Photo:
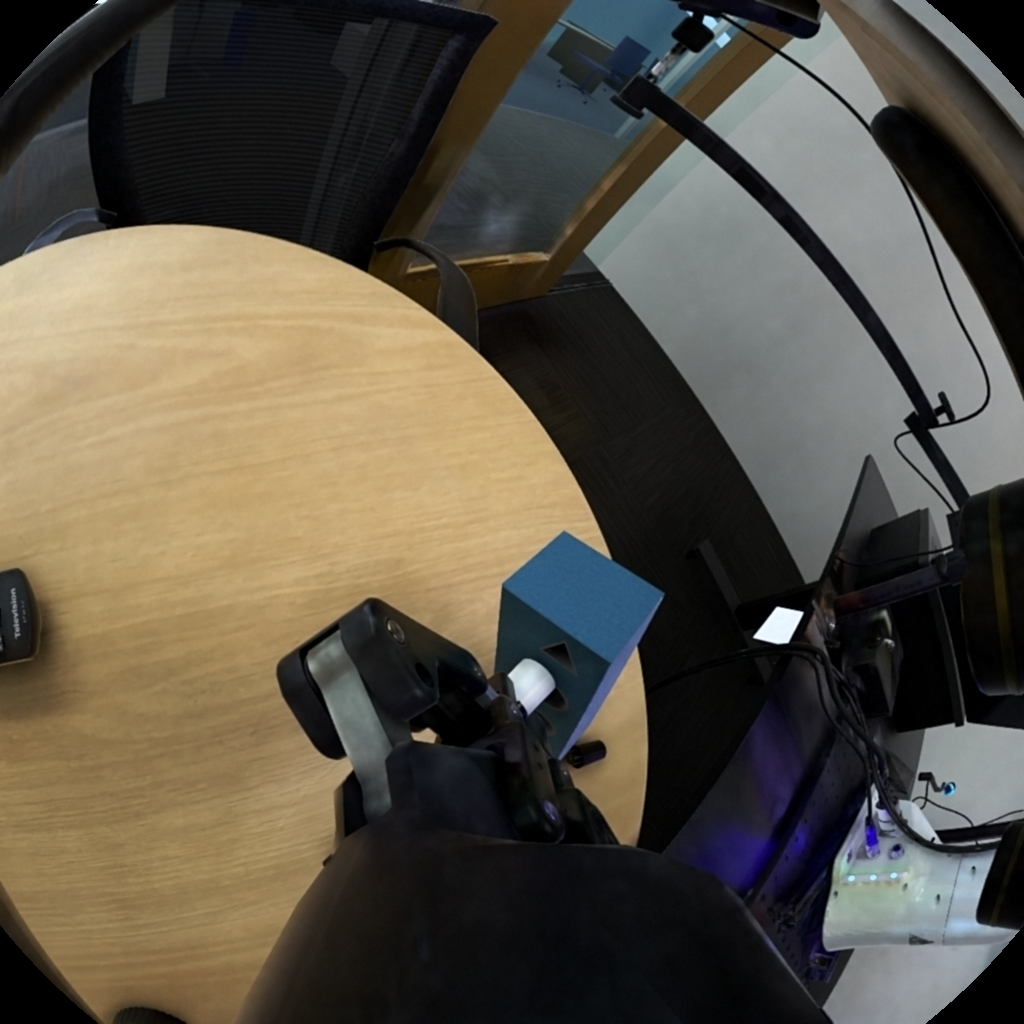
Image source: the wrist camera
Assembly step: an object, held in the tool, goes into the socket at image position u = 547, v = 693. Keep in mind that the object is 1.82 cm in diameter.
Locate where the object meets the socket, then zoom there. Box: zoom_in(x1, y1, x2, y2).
zoom_in(450, 580, 610, 740)
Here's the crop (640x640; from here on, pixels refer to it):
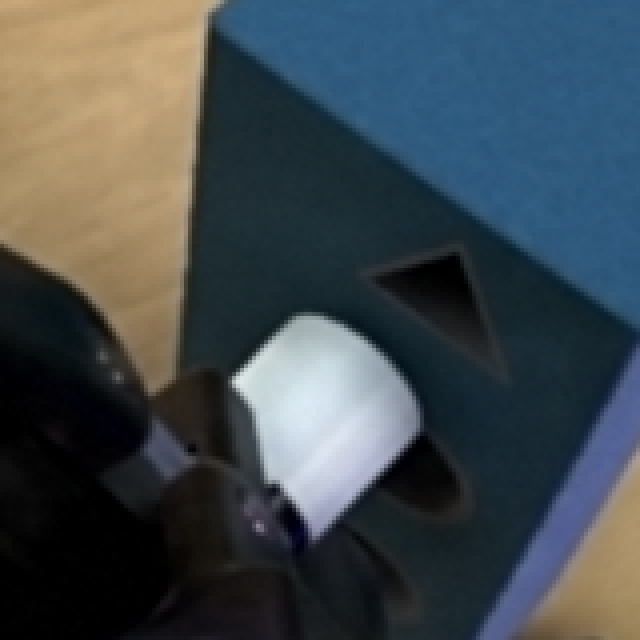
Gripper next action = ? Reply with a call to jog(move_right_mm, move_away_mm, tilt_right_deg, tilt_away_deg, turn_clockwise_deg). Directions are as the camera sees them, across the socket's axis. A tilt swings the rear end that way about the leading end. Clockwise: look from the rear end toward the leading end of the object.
jog(8.8, 12.4, 0, -1, 0)
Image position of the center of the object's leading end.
[355, 375]
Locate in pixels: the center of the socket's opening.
[391, 453]
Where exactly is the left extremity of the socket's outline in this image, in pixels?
[327, 395]
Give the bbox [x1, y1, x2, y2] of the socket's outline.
[323, 390, 462, 515]
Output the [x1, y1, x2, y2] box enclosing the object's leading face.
[290, 312, 423, 436]
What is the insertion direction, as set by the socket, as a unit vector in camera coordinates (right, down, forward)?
[0.65, -0.48, 0.59]
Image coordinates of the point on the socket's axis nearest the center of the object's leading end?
[383, 462]
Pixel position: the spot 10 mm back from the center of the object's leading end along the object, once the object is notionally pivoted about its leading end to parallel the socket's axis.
[295, 438]
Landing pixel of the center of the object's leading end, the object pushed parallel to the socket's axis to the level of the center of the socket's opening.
[364, 366]
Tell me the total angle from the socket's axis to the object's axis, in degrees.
1
